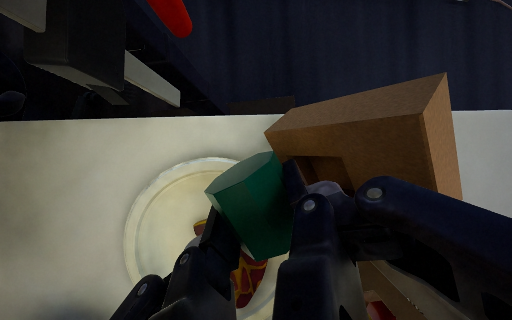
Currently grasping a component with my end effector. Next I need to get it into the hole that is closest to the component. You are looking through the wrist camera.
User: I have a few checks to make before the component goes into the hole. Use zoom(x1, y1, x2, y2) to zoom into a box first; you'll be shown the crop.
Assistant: zoom(210, 70, 450, 310)
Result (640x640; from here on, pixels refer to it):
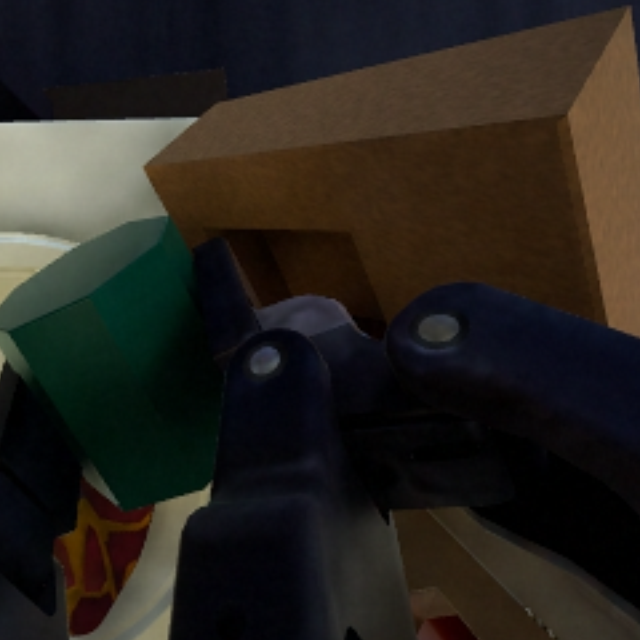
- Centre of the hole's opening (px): (299, 300)
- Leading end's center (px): (192, 297)
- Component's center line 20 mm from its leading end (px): (123, 355)
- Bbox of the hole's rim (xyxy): [201, 227, 411, 384]
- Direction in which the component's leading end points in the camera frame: [0.73, -0.53, 0.43]
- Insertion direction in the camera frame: [0.66, -0.61, 0.44]
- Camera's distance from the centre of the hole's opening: 13.1 cm
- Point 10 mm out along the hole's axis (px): (276, 330)
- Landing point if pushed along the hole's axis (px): (244, 240)
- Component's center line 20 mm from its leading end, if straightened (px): (131, 364)
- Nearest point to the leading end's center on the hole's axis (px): (251, 363)

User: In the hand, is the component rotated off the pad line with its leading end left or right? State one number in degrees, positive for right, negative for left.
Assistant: +50

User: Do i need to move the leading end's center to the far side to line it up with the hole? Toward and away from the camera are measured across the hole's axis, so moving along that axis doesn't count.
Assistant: Yes

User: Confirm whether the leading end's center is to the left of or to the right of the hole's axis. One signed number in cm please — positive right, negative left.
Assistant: -1.8

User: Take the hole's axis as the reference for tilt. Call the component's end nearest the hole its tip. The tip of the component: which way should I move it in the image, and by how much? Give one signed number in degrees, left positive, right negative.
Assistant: 6°

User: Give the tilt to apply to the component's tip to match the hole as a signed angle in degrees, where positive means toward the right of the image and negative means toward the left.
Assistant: -6°

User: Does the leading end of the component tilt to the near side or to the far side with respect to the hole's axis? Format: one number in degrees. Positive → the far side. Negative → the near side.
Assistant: +1

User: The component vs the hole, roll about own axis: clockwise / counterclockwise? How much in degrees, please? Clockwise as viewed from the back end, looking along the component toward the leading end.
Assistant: 8 degrees counterclockwise

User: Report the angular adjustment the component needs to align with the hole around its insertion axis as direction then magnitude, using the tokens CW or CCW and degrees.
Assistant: CW 8
